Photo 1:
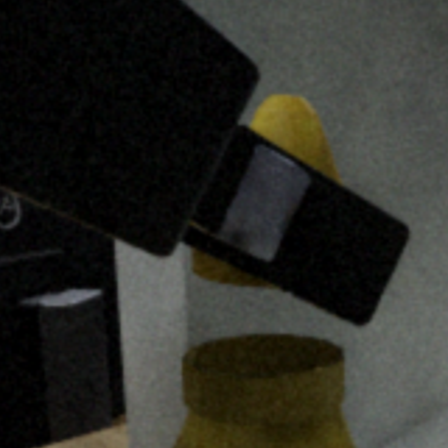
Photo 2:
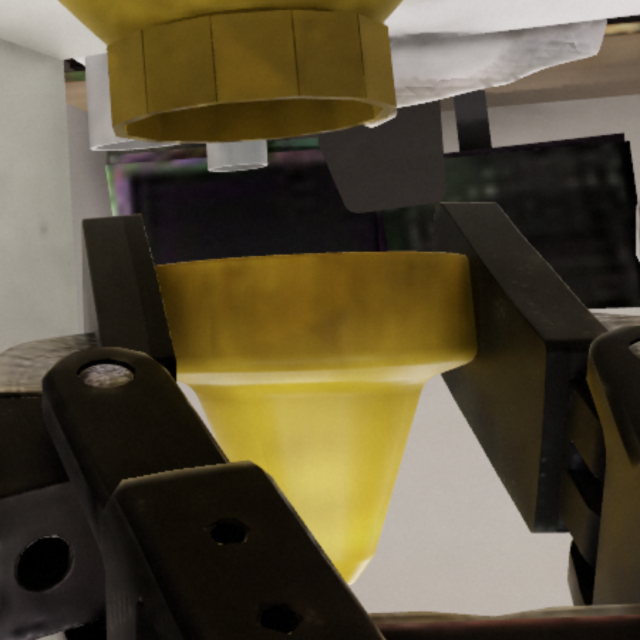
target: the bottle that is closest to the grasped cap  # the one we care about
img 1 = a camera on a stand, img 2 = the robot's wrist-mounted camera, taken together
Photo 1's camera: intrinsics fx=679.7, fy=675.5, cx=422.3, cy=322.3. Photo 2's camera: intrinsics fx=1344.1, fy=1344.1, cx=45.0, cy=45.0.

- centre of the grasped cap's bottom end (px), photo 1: (287, 270)
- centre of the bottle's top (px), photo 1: (265, 353)
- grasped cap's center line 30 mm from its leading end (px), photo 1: (287, 123)
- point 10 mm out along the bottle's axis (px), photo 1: (265, 305)
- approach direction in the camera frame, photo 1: [-0.04, 0.97, 0.23]
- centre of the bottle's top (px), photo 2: (251, 122)
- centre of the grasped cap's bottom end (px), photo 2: (298, 264)
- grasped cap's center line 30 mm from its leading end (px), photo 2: (318, 533)
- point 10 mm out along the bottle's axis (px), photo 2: (258, 209)
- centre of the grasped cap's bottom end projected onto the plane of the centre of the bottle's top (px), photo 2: (285, 129)
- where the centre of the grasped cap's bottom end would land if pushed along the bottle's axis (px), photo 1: (288, 343)
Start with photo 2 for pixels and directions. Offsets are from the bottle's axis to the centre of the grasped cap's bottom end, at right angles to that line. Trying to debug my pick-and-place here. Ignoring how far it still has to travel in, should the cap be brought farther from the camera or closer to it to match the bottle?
Closer
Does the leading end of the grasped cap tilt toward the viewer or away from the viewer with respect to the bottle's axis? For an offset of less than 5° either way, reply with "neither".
neither
